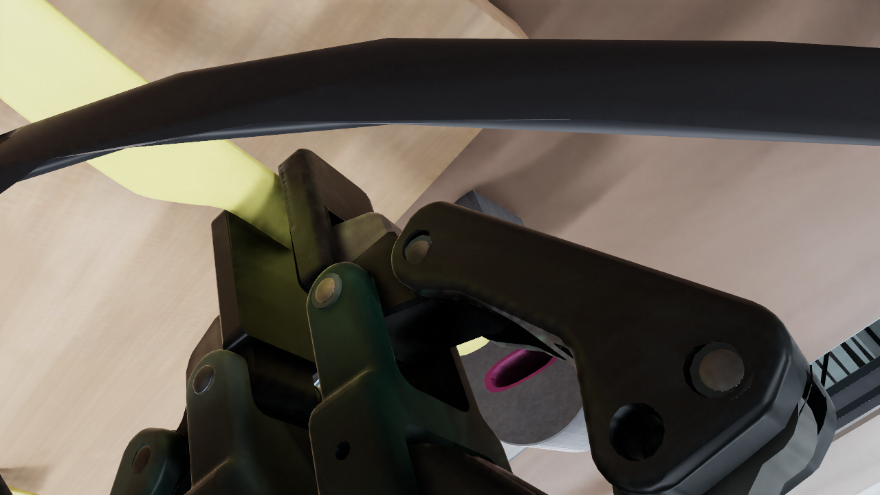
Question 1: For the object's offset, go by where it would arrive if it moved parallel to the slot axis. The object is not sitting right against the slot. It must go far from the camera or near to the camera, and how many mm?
Near to the camera, by 3.3 mm.
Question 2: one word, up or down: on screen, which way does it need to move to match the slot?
down
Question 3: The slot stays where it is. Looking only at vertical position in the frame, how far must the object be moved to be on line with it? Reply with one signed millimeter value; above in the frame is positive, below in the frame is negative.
-1.3 mm
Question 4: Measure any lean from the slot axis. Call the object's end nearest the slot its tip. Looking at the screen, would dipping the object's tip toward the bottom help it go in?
No
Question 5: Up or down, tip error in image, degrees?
Down 11°
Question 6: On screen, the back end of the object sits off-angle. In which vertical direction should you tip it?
Down
